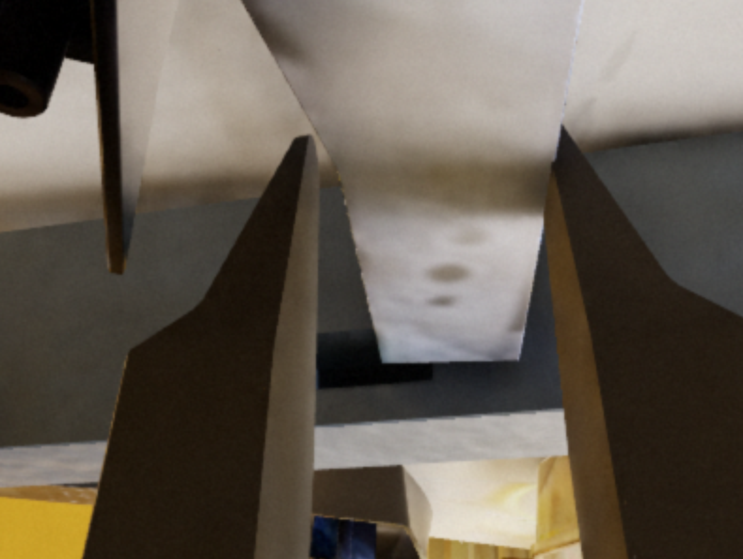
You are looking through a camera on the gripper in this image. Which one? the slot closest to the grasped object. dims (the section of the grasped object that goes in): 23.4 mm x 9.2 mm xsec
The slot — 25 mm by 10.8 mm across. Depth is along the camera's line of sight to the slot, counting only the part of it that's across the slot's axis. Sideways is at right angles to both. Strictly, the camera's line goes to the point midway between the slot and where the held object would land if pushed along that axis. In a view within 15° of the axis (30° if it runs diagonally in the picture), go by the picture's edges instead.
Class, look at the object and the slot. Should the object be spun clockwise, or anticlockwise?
anticlockwise
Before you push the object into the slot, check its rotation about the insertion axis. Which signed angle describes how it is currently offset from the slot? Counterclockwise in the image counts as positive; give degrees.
-2°
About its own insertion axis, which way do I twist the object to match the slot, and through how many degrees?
Counterclockwise, through 2 degrees.
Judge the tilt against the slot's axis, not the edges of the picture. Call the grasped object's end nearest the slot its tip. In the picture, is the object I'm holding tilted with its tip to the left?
Yes
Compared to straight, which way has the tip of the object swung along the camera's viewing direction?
Away from the camera
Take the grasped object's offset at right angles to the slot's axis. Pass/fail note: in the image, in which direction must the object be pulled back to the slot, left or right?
Left
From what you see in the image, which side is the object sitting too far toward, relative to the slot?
The right
